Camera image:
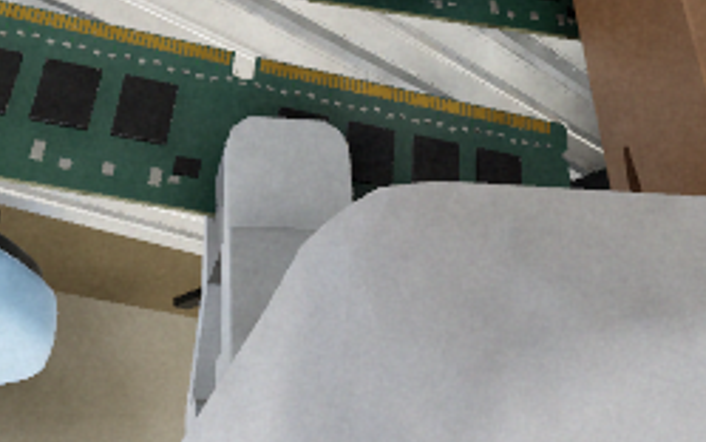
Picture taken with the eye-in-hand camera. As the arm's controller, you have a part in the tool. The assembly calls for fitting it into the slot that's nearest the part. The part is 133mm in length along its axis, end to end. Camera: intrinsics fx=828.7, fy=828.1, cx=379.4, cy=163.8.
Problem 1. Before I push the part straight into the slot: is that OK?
No. Swing the part's tail end 6° toward the bottom of the picture and 3° to the near side, pivoting on its leading end. Shift the part 3.2 mm toward the bottom of the picture and 0.8 mm to the far side. Then slide it straight in.
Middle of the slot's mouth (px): [641, 220]
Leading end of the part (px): [569, 198]
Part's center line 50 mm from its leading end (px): [300, 145]
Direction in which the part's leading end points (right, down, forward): [0.95, 0.19, 0.24]
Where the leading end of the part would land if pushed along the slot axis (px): [645, 204]
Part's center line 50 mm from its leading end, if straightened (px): [298, 177]
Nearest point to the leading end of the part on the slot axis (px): [566, 215]
